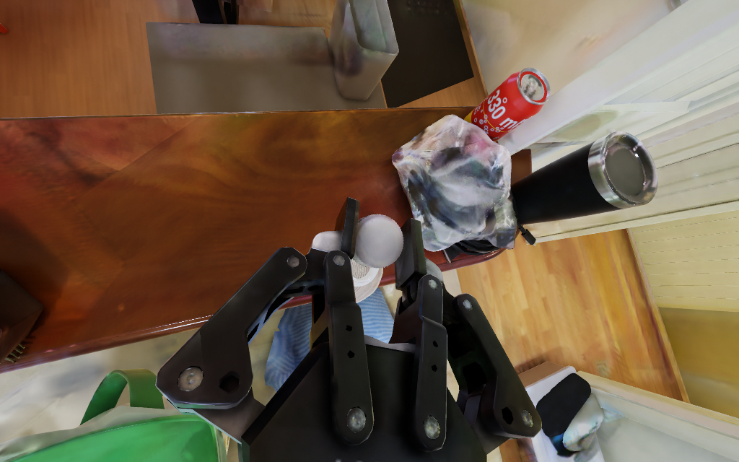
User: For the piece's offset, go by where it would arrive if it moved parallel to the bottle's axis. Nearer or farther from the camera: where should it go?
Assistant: nearer

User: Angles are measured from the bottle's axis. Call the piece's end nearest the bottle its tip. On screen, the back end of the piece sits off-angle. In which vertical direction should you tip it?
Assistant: Up

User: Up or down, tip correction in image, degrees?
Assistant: Down 5.4°

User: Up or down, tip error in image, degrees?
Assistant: Up 5.4°

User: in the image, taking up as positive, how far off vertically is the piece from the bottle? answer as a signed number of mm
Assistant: +9.9 mm

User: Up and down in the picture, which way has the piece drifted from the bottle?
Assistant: Up
